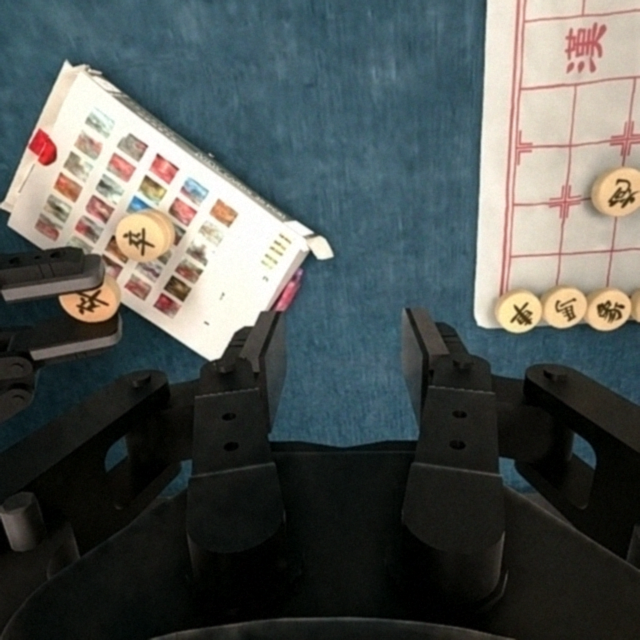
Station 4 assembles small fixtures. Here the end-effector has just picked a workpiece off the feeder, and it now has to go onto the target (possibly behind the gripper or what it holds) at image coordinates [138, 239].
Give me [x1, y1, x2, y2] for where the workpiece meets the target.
[30, 150, 230, 350]
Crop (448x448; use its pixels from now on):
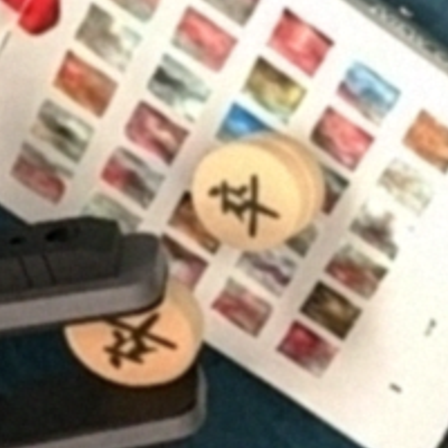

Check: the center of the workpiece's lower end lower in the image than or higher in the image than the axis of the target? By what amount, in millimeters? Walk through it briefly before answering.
Leading end at (142, 312), target at (243, 199)
Gap along the axis ≈ 31.8 mm
Pushed straight on, it lands at (204, 271)
Its miss has a component of 72.9 px down in the image
Scale that way ≈ 4.23 px/mm
Offset = 72.9 / 4.23 = 17.2 mm
=> 17.2 mm lower

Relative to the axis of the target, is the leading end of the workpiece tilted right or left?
Left

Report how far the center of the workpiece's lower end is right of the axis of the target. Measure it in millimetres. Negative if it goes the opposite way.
-11.7

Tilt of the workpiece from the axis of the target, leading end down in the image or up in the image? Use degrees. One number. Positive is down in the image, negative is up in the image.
-15
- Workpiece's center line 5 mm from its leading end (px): (136, 326)
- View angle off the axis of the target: 25 deg
